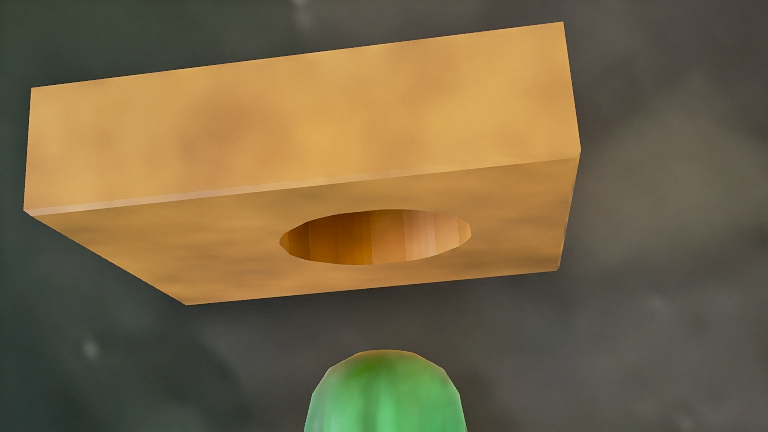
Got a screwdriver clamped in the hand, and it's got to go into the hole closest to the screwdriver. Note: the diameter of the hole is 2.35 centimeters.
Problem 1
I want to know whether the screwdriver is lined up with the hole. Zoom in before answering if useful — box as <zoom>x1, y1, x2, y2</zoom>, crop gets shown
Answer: <zoom>210, 72, 570, 432</zoom>
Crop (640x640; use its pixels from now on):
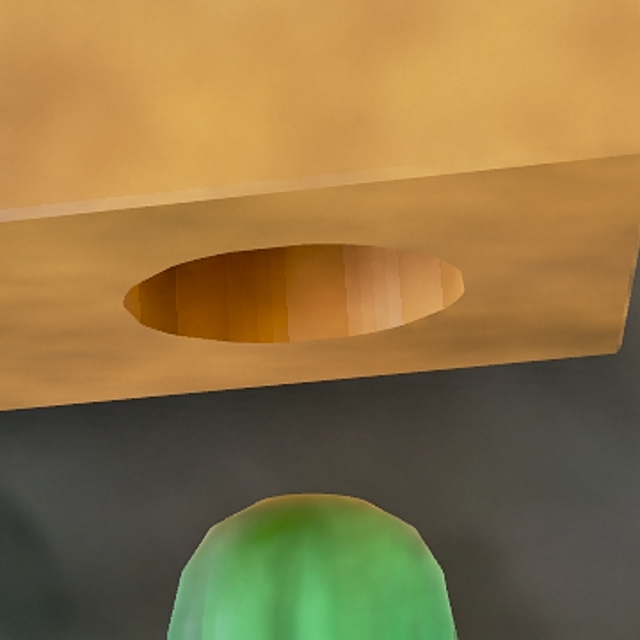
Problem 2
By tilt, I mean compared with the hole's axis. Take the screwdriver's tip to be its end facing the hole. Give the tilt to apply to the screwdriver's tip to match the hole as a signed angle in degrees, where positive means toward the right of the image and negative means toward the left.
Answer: -3.6°
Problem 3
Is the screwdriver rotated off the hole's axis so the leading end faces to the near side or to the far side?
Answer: Far side
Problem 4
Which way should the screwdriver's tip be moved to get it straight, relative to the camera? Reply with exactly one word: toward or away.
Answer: toward
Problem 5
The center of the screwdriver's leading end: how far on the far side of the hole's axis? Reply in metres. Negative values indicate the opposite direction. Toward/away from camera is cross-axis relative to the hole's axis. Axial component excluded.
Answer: 0.004
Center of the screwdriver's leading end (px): [312, 501]
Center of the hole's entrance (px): [295, 298]
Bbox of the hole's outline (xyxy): [123, 244, 464, 342]
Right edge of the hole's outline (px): [465, 287]
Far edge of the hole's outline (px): [298, 341]
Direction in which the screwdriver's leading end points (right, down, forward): [0.00, -0.93, 0.37]
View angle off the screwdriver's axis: 76.8 degrees
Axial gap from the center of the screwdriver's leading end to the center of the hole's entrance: 0.014 m
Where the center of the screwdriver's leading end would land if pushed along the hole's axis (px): [301, 312]
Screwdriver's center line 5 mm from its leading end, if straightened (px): [317, 574]
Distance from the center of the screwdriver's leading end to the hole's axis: 0.004 m
